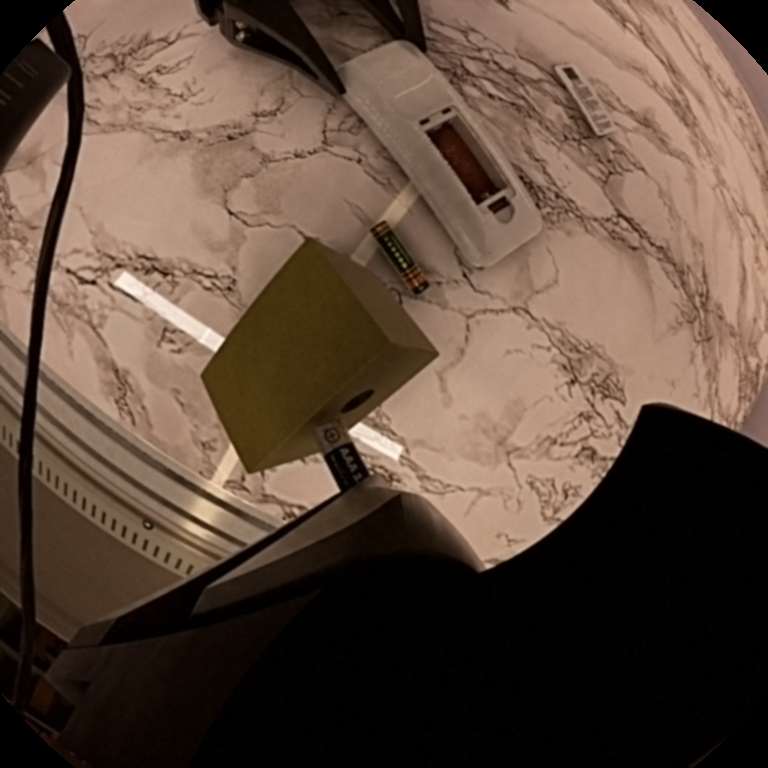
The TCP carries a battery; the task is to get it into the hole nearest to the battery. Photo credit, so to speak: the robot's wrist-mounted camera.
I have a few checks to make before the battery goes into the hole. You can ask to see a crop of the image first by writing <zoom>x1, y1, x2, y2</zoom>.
<zoom>210, 360, 390, 540</zoom>
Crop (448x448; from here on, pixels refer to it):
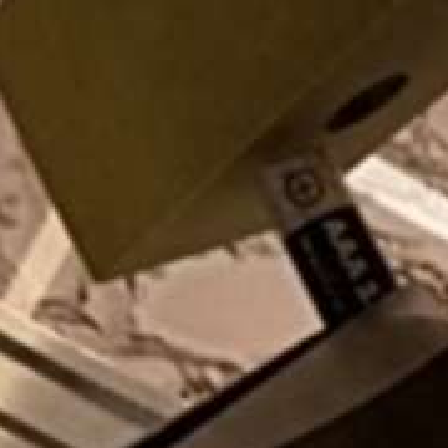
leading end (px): [287, 160]
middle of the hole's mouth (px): [367, 103]
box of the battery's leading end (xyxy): [249, 138, 324, 181]
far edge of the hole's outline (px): [371, 114]
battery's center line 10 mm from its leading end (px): [323, 232]
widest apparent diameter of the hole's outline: 100 px
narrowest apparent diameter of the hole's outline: 25 px
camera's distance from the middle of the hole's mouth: 11.2 cm
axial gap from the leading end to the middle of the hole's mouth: 2.4 mm

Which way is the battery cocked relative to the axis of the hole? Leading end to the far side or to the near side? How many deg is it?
far side, 4°

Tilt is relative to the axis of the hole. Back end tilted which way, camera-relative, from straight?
Toward the camera.

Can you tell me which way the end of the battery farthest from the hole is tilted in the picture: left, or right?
Left

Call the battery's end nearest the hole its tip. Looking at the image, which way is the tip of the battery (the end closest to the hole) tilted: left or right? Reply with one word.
right

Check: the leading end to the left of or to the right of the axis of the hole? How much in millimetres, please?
left, 12.4 mm

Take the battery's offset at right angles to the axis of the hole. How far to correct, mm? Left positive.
-12.4 mm

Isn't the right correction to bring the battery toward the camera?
No

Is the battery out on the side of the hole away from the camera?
No
